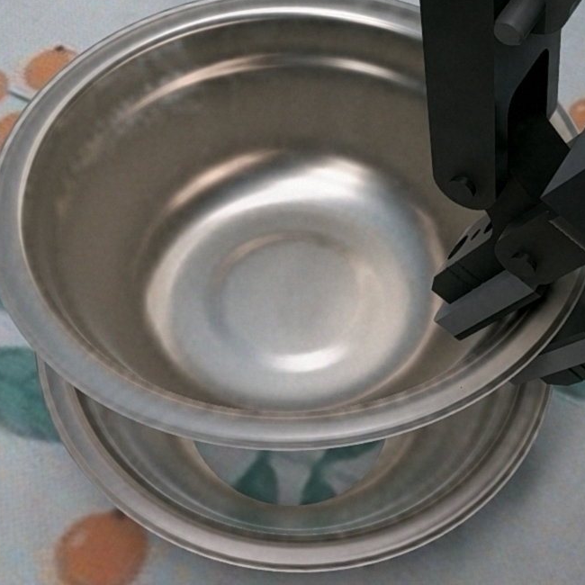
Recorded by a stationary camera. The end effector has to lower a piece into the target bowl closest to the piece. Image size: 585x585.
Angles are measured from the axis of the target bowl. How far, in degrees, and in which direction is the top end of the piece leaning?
3° to the left

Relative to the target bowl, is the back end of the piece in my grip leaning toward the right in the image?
No

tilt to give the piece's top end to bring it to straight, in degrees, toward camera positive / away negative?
+5°

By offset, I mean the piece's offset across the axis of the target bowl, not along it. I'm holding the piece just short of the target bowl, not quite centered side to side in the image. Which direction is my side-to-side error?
Leftward.

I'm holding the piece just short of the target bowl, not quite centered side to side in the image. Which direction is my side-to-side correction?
Rightward.
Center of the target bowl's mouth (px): (295, 314)
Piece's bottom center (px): (292, 298)
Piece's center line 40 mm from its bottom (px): (289, 192)
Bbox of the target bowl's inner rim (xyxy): [65, 134, 527, 541]
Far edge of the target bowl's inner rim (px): (305, 134)
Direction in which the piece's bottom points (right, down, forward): [0.04, 0.63, 0.78]
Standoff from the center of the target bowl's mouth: 8.0 mm
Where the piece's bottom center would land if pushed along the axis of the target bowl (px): (292, 314)
